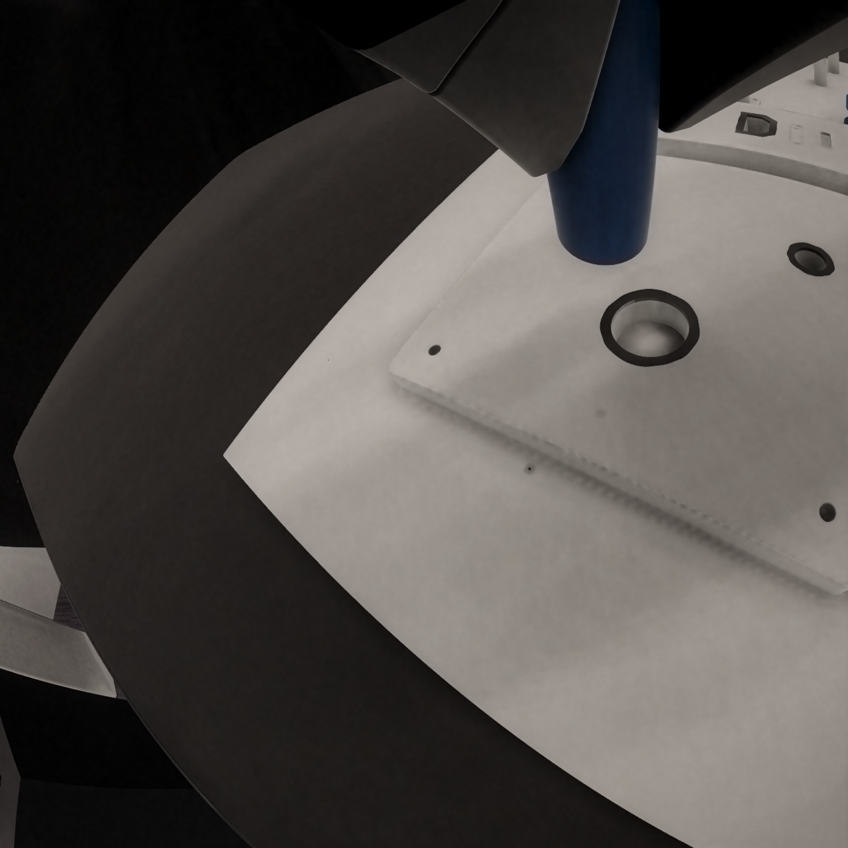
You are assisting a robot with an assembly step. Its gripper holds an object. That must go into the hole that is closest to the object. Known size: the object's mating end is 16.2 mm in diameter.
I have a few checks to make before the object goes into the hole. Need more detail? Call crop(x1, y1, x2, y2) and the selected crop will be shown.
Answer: crop(378, 20, 848, 490)
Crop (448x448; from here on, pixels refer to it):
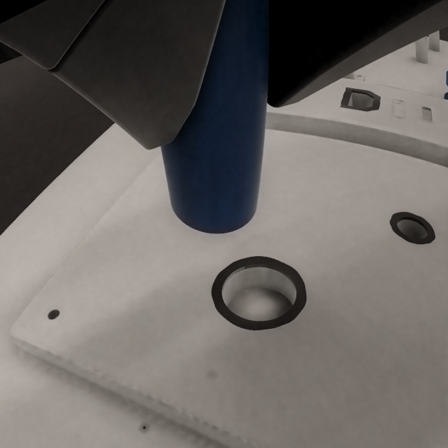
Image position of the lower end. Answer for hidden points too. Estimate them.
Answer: [213, 199]
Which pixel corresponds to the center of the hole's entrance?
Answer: [259, 291]
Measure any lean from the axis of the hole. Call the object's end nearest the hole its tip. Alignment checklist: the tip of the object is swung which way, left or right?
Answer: left
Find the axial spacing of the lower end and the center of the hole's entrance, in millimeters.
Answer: 25.1
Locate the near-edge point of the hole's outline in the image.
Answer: [262, 321]
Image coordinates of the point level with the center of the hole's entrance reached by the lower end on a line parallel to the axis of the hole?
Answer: [229, 291]
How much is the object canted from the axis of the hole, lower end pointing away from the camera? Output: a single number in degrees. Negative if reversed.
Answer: 18
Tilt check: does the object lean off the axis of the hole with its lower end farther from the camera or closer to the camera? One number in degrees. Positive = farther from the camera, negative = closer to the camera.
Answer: 18
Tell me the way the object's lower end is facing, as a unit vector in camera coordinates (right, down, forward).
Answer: [0.35, 0.23, 0.91]
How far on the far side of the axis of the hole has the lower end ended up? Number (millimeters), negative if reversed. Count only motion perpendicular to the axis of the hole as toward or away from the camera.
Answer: 0.4
